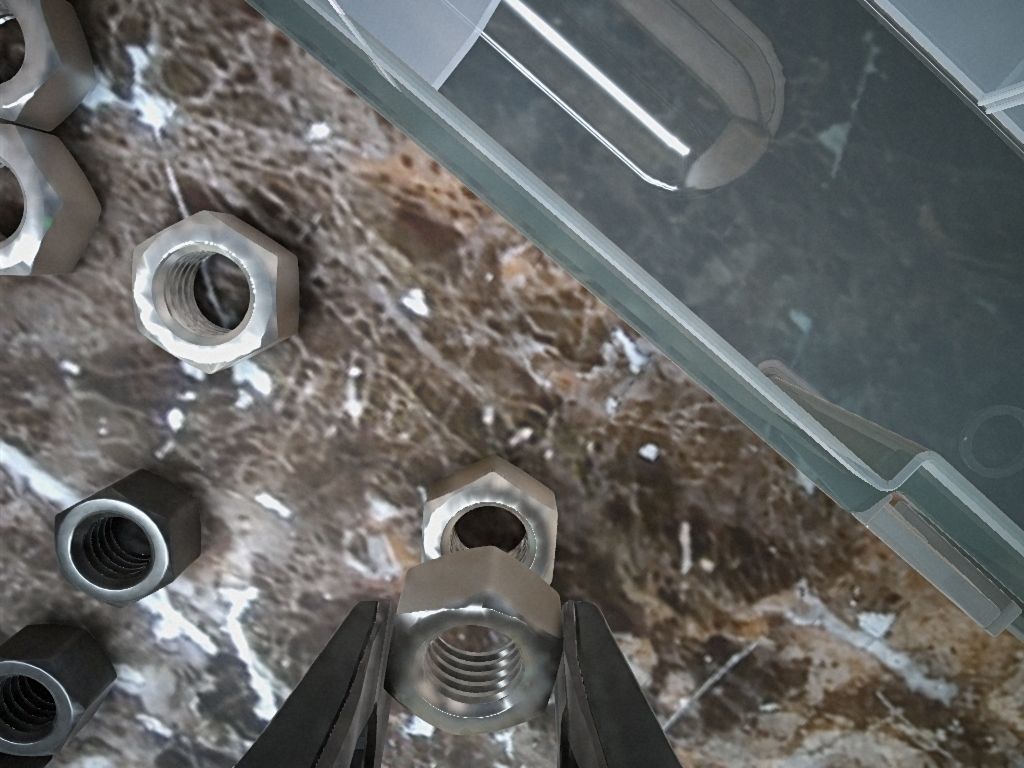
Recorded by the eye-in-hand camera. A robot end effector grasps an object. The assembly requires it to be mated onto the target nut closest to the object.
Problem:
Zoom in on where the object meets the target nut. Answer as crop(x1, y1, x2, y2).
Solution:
crop(320, 360, 720, 760)
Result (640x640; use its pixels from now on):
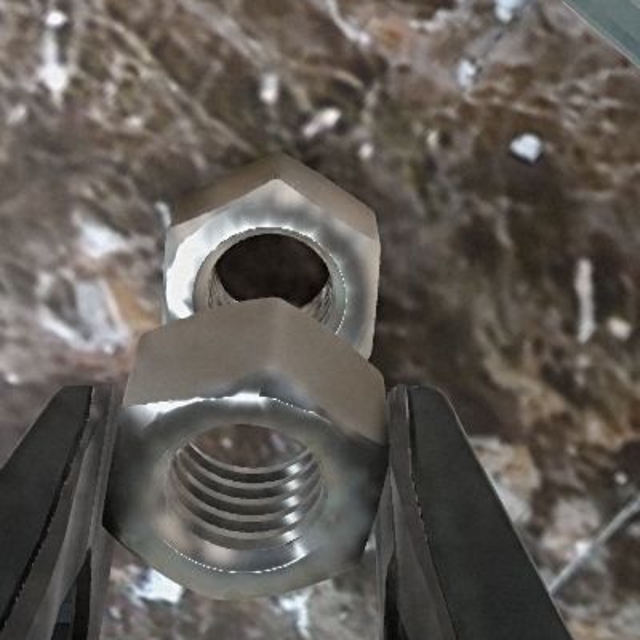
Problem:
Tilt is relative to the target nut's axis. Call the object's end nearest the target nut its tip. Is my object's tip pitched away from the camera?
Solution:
No.
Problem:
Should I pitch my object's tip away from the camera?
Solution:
Yes.
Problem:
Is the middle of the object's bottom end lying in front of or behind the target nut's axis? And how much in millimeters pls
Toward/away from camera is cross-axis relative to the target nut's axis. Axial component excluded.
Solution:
Behind, 4.7 mm
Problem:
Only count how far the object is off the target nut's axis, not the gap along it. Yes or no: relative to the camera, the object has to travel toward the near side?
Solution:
Yes
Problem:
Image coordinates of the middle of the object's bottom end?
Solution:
(250, 402)
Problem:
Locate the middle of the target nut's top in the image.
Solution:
(269, 299)
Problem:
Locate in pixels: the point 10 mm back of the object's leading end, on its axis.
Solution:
(244, 479)
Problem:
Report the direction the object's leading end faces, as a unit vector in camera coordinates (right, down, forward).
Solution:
[0.00, -0.36, 0.93]
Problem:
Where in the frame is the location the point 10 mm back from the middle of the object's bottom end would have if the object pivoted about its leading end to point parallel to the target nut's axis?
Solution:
(244, 463)
